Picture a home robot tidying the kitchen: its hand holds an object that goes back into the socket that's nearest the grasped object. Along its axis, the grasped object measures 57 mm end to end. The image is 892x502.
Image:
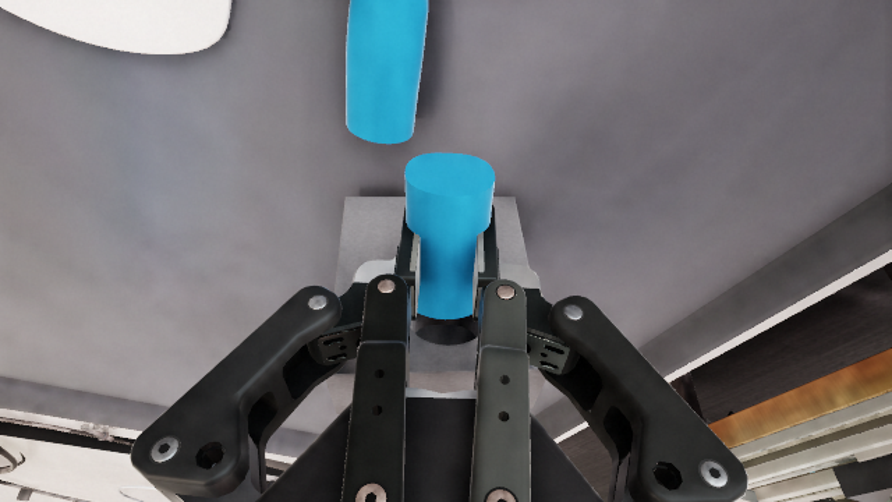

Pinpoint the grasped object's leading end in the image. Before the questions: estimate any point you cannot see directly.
(444, 295)
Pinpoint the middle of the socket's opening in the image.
(447, 318)
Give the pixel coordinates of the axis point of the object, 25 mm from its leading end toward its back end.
(448, 248)
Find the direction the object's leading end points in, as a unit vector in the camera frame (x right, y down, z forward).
[-0.06, 0.72, 0.69]
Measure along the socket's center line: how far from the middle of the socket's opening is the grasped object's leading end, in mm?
11.6 mm
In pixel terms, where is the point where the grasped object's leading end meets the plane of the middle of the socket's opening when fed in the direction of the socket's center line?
(443, 311)
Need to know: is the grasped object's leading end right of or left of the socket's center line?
left
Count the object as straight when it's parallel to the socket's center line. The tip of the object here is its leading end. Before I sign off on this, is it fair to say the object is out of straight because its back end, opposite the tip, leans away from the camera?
Yes
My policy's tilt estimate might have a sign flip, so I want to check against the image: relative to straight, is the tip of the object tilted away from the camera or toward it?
The tip is tilted toward the camera.
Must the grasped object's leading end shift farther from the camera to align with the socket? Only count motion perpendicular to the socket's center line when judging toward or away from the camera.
no
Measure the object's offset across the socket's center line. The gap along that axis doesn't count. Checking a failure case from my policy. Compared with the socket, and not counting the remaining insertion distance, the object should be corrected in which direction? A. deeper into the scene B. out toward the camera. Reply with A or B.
B
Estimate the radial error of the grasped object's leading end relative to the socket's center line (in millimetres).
3.7
